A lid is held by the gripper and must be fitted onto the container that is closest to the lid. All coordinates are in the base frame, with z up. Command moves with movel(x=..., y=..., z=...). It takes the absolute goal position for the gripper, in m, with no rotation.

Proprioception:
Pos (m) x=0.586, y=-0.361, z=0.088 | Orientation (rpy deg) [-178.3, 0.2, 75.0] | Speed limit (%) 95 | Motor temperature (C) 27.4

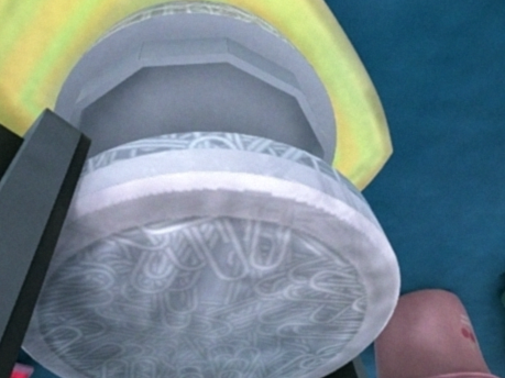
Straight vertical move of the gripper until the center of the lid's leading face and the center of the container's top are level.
movel(x=0.586, y=-0.361, z=0.067)
